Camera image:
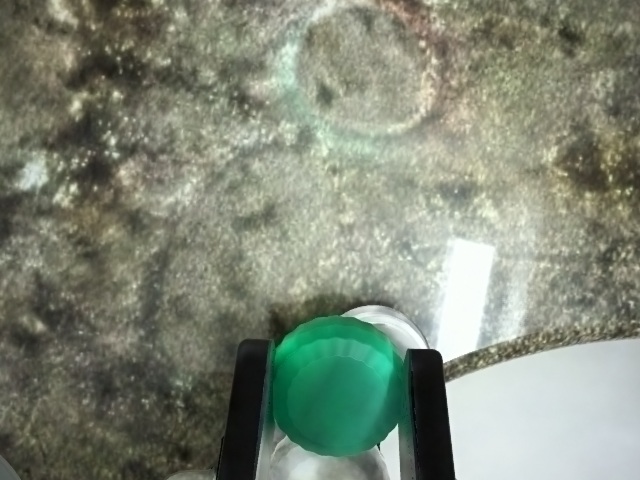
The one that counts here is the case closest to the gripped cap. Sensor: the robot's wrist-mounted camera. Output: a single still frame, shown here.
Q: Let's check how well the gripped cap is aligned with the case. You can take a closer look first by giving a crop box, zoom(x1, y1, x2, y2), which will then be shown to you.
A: zoom(250, 150, 580, 480)
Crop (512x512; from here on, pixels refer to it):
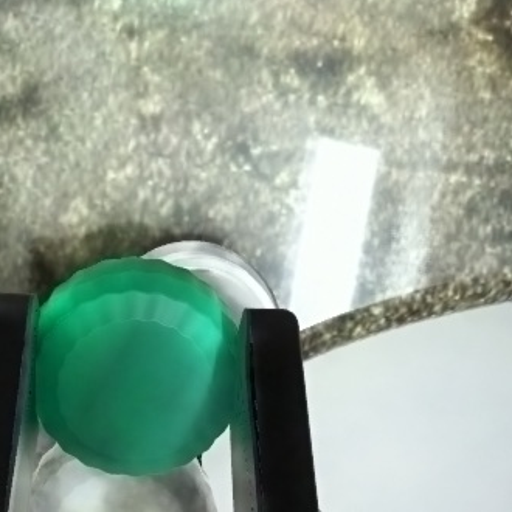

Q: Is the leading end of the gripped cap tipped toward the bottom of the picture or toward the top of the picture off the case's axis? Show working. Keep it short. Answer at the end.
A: Leading end at [134, 355]
10 mm back along its center line: [135, 390]
If it were straight, that would be at [135, 373]
The difference has a component of 17.2 px toward the bottom of the picture
At about 7.23 px/mm, that's 17.2 / 7.23 = 2.4 mm
Its rear end leans asin(2.4 / 10) = 14° that way, so its leading end points toward the top of the picture
So: up

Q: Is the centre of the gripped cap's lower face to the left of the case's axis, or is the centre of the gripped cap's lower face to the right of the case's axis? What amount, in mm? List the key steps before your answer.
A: Leading end at [134, 355], case at [196, 342]
Gap along the axis ≈ 7.4 mm
Pushed straight on, it lands at [133, 343]
Its miss has a component of 63.8 px to the left
Scale that way ≈ 6.32 px/mm
Offset = 63.8 / 6.32 = 10.1 mm
So: left, 10.1 mm

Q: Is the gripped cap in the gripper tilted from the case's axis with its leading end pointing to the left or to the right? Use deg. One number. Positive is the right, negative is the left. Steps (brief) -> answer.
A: Leading end at [134, 355]
10 mm back along its center line: [135, 390]
If it were straight, that would be at [135, 373]
The difference has a component of 0.0 px to the left
At about 7.24 px/mm, that's 0.0 / 7.24 = 0.0 mm
Its rear end leans asin(0.0 / 10) = 0° that way
So: 0

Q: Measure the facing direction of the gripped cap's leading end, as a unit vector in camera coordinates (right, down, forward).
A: [0.01, -0.24, 0.97]
